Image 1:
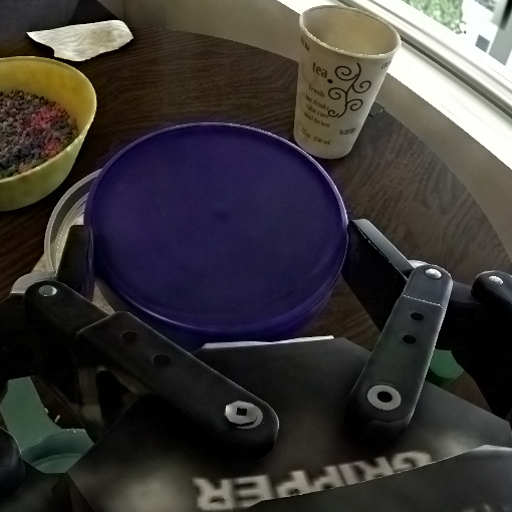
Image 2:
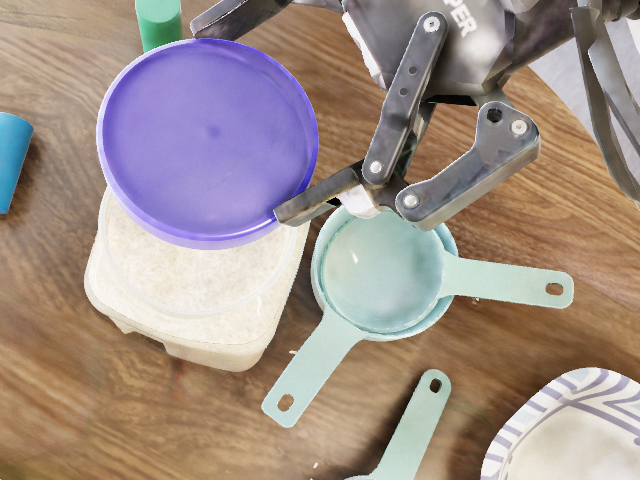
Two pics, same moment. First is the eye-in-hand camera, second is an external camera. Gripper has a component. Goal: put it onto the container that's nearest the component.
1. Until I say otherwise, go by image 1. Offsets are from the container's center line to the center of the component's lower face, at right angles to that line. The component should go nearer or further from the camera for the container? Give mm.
Further, 12.2 mm.
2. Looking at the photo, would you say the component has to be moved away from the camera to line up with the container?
Yes
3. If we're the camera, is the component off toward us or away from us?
toward us
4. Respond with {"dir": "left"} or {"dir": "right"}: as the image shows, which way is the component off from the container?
{"dir": "right"}
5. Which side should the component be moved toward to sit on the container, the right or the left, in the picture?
left
